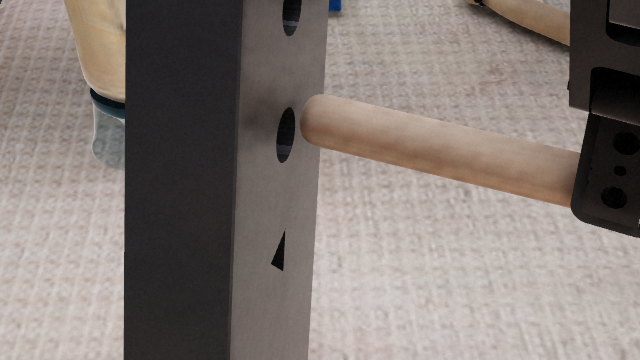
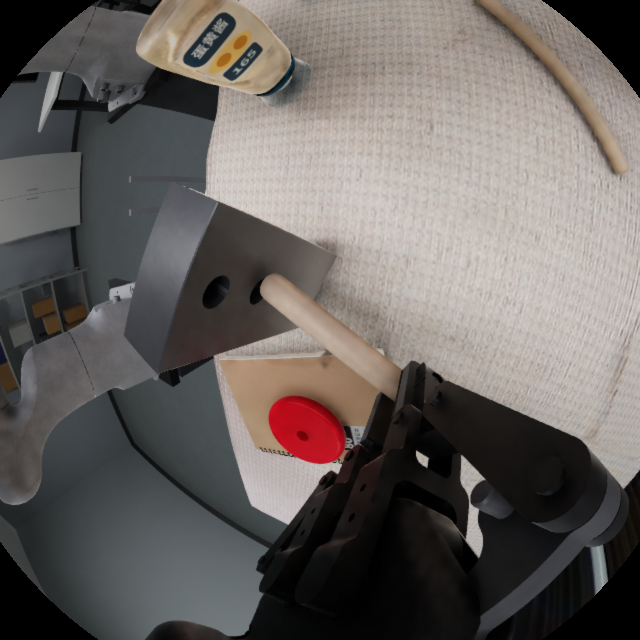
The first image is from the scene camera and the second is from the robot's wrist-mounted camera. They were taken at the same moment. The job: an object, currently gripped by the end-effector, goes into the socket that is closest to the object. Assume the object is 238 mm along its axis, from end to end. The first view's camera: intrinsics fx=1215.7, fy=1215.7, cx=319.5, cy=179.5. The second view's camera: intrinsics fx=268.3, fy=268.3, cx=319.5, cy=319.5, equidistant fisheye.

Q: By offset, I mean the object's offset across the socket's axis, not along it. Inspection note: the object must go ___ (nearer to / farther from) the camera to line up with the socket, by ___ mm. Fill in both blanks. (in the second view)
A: Farther from, 5.9 mm

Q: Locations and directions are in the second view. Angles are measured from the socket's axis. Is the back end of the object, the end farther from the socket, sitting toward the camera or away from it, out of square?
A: Away from it

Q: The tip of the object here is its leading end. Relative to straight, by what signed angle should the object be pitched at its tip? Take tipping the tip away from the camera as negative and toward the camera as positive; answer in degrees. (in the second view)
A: -5°

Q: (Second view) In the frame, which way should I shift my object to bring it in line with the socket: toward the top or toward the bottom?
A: bottom

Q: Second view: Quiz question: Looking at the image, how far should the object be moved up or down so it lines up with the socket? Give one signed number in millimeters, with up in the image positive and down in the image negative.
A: -6.3 mm

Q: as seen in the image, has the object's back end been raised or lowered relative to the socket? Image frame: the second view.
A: it's been lowered.

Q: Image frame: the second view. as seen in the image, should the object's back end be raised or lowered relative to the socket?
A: it should be raised.
